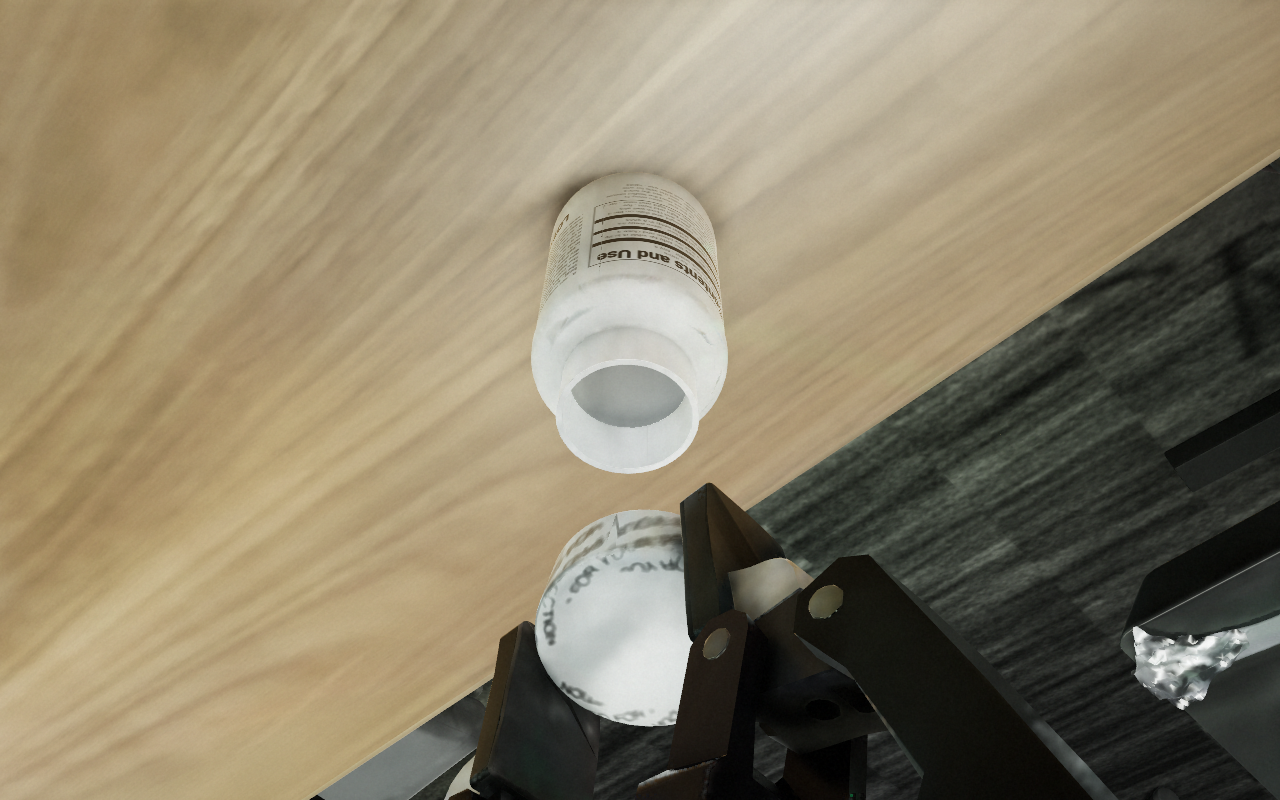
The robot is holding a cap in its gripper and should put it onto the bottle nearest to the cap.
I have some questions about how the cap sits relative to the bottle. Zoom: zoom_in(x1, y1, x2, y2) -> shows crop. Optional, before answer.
zoom_in(420, 350, 870, 800)
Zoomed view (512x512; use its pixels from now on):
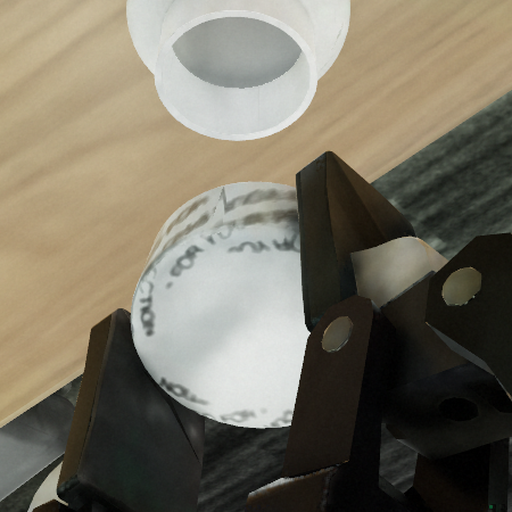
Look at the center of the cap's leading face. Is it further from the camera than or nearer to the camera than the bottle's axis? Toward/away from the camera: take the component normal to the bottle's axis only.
further
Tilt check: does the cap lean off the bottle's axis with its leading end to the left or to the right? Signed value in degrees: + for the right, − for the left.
6
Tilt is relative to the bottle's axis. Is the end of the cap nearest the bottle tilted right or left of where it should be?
right
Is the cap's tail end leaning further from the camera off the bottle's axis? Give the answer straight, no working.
no
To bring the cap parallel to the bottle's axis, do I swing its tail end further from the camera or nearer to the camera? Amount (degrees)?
12° further
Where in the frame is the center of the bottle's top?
(236, 78)
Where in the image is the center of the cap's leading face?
(263, 275)
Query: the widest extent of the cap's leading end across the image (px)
227
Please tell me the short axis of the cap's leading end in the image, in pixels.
186
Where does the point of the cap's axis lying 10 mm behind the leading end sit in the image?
(257, 310)
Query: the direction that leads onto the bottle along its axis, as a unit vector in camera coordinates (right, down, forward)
[0.01, -0.59, 0.81]
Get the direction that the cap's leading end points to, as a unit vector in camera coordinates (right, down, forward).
[0.11, -0.40, 0.91]
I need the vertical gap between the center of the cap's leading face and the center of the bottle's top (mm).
36.0
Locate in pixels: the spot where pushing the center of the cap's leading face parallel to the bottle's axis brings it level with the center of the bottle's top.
(263, 139)
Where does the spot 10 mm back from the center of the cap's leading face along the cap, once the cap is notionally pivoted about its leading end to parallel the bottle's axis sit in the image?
(263, 320)
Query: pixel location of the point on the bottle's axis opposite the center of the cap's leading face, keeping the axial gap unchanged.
(231, 210)
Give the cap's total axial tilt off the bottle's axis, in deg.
13
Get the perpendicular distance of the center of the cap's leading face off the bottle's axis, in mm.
16.0
